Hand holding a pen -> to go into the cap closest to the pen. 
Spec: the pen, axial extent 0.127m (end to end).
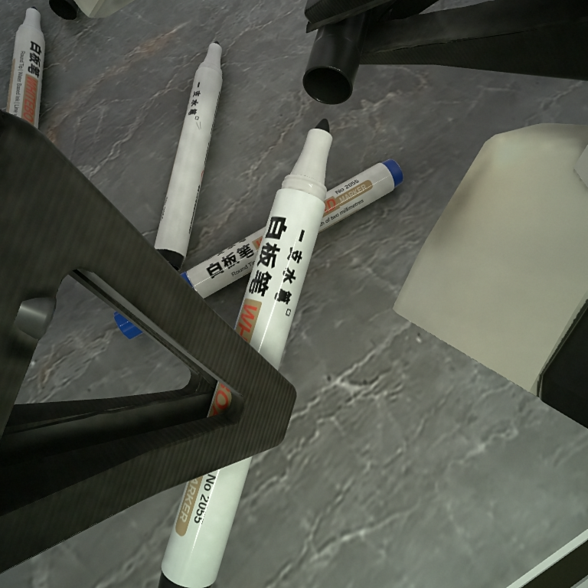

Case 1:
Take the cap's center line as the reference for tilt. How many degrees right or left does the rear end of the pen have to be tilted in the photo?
2° right.

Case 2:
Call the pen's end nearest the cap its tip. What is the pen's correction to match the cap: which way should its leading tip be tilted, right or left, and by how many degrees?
Left, 2 degrees

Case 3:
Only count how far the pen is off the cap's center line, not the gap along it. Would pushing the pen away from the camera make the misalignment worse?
Yes

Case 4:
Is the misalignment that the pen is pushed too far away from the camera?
Yes

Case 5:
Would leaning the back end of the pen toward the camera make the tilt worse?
No

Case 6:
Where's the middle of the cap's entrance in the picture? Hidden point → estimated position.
(327,86)

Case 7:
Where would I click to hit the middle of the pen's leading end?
(325,118)

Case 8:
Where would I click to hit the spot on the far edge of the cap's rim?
(323,101)

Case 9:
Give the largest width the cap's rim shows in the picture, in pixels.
45

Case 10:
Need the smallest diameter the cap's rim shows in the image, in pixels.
32

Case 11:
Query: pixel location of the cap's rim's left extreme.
(305,80)

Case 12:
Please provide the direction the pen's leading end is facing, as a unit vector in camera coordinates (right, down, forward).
[0.28, -0.95, 0.10]

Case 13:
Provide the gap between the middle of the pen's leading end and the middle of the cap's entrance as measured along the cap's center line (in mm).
8.3

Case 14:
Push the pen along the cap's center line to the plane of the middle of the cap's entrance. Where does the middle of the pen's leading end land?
(332,94)

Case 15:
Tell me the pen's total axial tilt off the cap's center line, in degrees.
9
